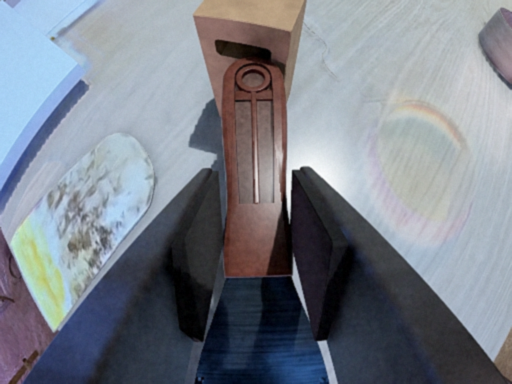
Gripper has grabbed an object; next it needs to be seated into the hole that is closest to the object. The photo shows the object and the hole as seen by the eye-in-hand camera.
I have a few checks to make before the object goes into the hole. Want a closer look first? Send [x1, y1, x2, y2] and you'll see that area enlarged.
[90, 0, 370, 280]
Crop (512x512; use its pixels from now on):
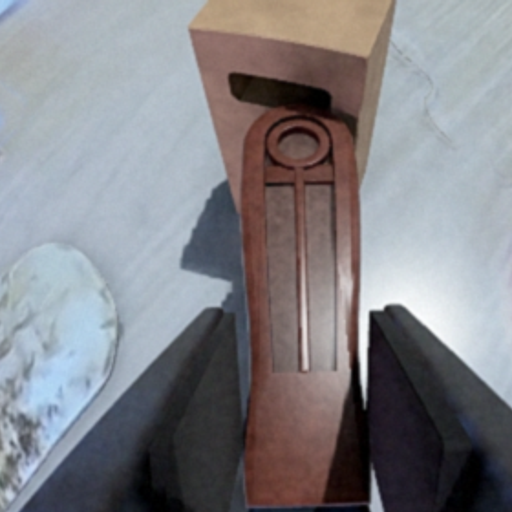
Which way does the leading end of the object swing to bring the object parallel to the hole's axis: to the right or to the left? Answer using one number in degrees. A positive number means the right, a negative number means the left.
+18.4
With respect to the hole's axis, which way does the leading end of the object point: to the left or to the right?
Left
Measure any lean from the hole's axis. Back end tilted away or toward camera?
toward
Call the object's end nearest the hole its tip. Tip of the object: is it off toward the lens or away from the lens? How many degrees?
Away from the lens, 6.9°
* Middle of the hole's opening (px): (279, 94)
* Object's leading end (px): (297, 113)
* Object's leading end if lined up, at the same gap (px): (277, 98)
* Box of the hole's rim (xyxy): [226, 70, 332, 120]
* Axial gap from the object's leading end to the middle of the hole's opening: 1.6 mm
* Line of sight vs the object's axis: 47.2 degrees
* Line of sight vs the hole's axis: 49.4 degrees
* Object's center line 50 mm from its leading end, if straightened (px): (227, 271)
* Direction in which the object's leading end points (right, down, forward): [-0.02, -0.97, 0.23]
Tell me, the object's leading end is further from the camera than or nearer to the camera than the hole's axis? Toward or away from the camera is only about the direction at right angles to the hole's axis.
Further
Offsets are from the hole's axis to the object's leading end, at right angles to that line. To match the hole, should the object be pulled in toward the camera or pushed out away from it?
Pulled in
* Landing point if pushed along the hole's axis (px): (299, 109)
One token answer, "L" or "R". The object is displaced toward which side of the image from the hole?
R
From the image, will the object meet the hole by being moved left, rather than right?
Yes
